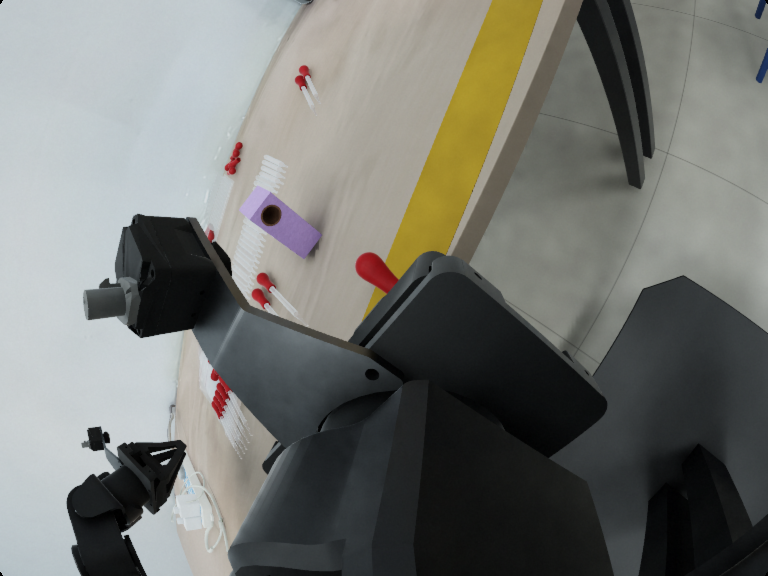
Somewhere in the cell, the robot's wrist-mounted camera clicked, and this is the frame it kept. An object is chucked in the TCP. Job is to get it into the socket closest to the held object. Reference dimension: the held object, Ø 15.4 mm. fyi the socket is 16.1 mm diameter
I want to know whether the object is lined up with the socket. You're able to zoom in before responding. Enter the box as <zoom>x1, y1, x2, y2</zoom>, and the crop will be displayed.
<zoom>240, 130, 440, 330</zoom>
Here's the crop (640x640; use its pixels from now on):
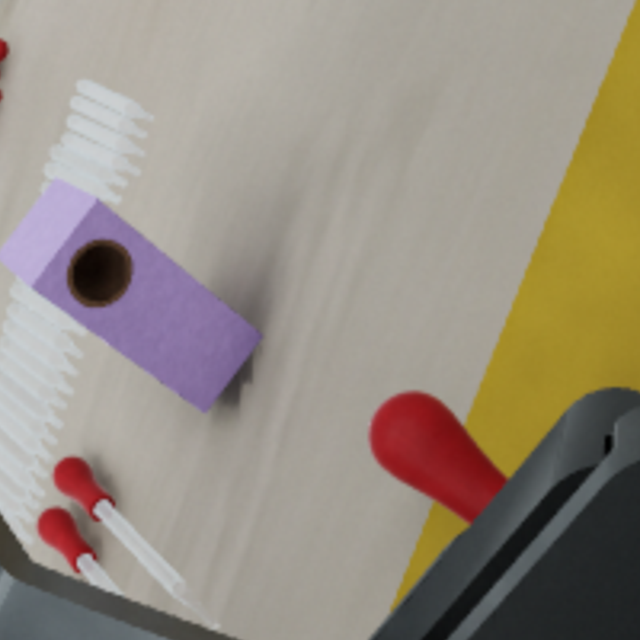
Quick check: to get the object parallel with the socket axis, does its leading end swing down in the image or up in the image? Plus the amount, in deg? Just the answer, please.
Down, 31 degrees
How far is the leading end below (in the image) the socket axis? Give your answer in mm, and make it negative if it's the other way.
-6.1
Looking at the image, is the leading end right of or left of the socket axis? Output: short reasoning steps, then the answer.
Leading end at (379, 406), socket at (100, 273)
Gap along the axis ≈ 128.0 mm
Pushed straight in, it lands at (118, 246)
Its miss has a component of 22.0 px right
Scale that way ≈ 3.5 px/mm
Offset = 22.0 / 3.5 = 6.3 mm
Final answer: Right
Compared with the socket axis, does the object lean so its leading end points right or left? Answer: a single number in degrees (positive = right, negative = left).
-20
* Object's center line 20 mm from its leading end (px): (466, 481)
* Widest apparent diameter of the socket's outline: 60 px
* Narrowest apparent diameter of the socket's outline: 53 px
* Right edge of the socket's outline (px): (127, 266)
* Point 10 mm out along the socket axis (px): (112, 282)
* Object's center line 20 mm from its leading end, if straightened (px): (449, 449)
